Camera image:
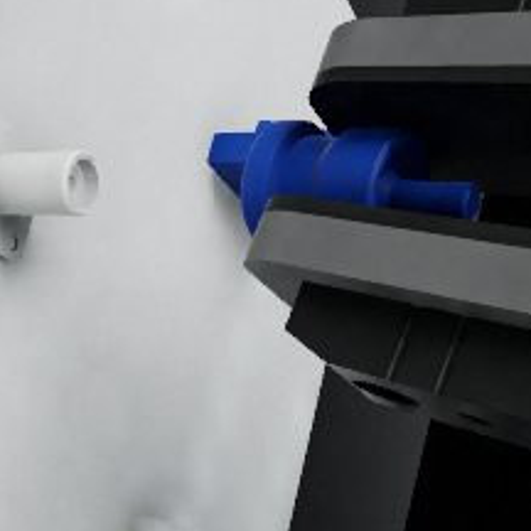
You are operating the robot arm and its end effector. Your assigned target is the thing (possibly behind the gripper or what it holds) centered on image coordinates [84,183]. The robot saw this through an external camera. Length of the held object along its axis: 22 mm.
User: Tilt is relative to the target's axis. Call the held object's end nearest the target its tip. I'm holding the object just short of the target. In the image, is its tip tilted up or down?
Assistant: Up

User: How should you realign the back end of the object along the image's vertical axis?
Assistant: Tilt it up

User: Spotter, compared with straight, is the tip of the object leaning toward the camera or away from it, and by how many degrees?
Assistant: Away from the camera, 9°

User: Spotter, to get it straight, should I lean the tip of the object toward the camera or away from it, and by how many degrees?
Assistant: Toward the camera, 9°

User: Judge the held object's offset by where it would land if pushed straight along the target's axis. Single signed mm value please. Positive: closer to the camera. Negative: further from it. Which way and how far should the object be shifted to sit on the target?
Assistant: 2.1

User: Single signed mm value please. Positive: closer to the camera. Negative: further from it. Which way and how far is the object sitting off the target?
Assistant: -2.1

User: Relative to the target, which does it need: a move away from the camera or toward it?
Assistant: toward
